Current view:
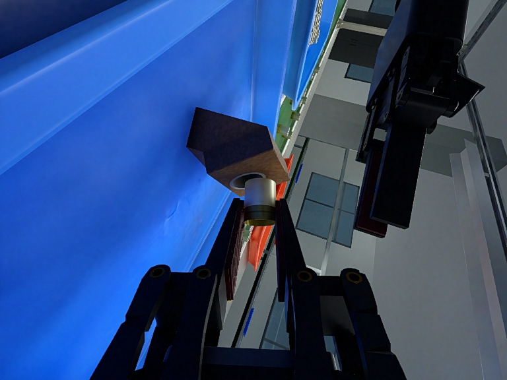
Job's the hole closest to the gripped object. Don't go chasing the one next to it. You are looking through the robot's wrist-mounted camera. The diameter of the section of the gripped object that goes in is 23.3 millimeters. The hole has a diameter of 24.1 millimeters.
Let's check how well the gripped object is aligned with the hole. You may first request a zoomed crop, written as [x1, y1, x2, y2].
[210, 130, 310, 230]
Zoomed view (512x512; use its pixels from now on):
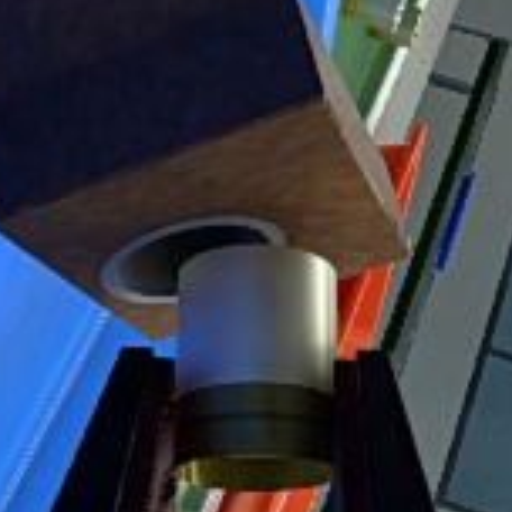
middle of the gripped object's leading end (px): [257, 274]
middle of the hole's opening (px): [193, 262]
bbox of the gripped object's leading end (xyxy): [178, 242, 336, 302]
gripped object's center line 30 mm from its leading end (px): [257, 474]
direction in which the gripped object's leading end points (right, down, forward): [0.01, -0.94, 0.35]
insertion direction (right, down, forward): [-0.22, -0.90, 0.37]
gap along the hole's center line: 6.5 mm
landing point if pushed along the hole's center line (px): [247, 235]
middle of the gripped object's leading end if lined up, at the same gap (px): [202, 300]

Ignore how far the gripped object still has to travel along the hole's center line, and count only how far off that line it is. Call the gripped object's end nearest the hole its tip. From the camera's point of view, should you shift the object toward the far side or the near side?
The far side

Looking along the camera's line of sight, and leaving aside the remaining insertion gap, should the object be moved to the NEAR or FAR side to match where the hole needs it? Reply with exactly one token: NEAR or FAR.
FAR

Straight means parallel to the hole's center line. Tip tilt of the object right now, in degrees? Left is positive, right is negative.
-13°

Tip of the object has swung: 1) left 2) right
2

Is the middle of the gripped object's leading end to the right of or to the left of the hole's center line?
right

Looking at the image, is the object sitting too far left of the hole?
No
